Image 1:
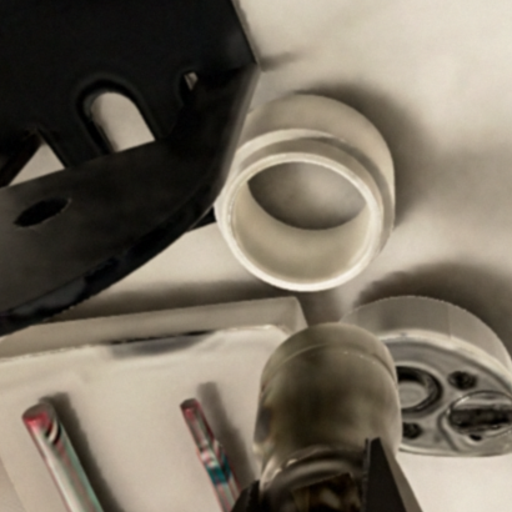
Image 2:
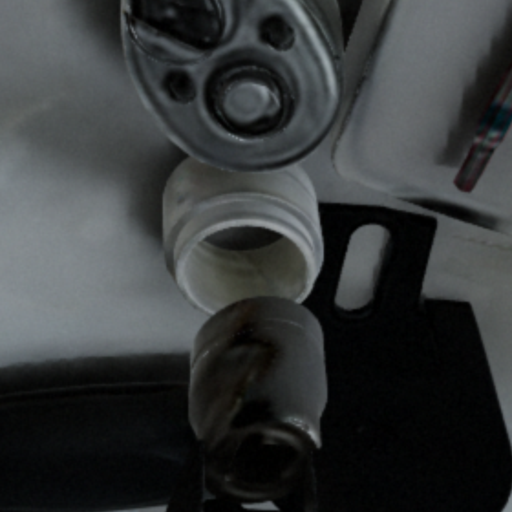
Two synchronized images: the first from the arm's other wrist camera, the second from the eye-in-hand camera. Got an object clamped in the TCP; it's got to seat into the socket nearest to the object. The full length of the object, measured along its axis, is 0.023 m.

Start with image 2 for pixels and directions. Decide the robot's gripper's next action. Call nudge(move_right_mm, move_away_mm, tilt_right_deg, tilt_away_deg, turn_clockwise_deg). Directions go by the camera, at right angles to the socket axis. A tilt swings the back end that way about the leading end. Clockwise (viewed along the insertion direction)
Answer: nudge(-0.3, 9.6, 4, 2, 0)
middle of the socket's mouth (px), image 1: (302, 225)
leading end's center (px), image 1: (328, 383)
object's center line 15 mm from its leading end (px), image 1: (332, 463)
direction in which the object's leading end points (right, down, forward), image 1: [-0.07, -0.67, 0.74]
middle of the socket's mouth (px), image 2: (245, 274)
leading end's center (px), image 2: (256, 344)
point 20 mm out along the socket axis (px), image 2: (255, 355)
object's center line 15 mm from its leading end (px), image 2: (257, 416)
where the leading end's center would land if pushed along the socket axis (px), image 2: (242, 230)
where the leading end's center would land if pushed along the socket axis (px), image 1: (336, 272)
